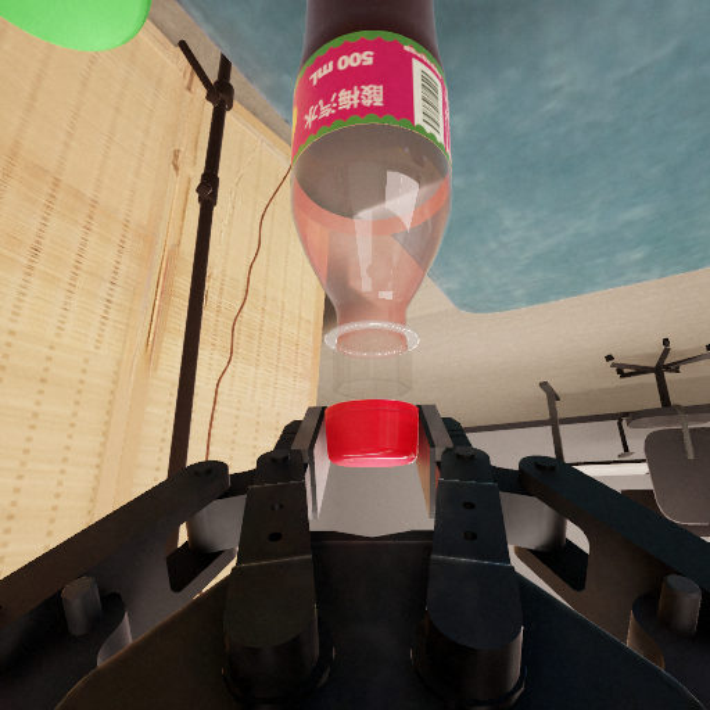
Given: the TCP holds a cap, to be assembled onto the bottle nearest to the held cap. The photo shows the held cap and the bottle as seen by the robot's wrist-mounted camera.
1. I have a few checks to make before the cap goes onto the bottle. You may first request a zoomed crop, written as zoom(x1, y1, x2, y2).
zoom(280, 350, 440, 510)
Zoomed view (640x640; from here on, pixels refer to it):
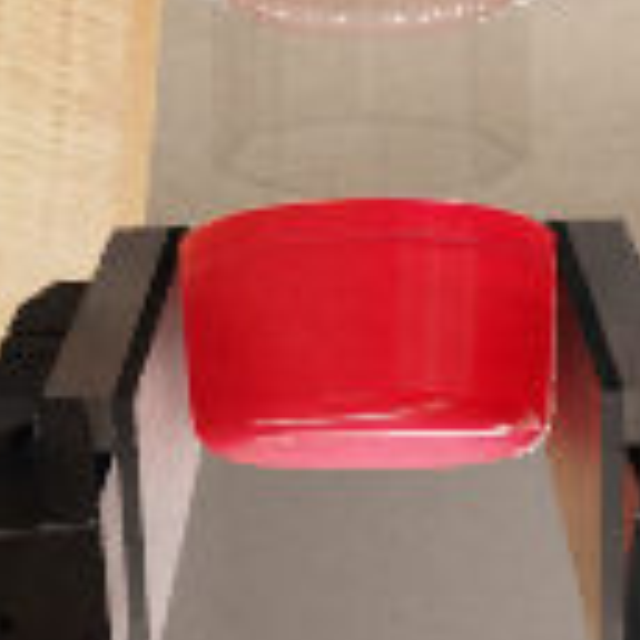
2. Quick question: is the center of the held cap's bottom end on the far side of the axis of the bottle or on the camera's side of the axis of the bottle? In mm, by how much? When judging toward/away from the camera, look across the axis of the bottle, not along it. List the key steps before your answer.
Leading end at (367,242), bottle at (370,160)
Gap along the axis ≈ 4.8 mm
Pushed straight on, it lands at (366,188)
Its miss has a component of 27.4 px away from the camera
Scale that way ≈ 3.01 px/mm
Offset = 27.4 / 3.01 = 9.1 mm
So: Far side, 9.1 mm
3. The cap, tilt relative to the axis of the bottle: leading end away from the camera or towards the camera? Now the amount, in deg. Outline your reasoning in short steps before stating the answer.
If it were straight, the cap would be seen about 77° from end-on
It's seen about 77° from end-on
Its back end leans 77 - 77 = 0°
So: 0 degrees
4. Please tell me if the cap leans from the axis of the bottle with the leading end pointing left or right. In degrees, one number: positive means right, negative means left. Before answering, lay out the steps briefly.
Leading end at (367,242)
10 mm back along its center line: (369,358)
If it were straight, that would be at (367,358)
The difference has a component of 1.8 px right
At about 11.98 px/mm, that's 1.8 / 11.98 = 0.2 mm
Its back end leans asin(0.2 / 10) = 1° that way, so its leading end points left
So: -1
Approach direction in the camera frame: [0.01, -0.94, 0.34]
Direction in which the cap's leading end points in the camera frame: [-0.01, -0.94, 0.35]
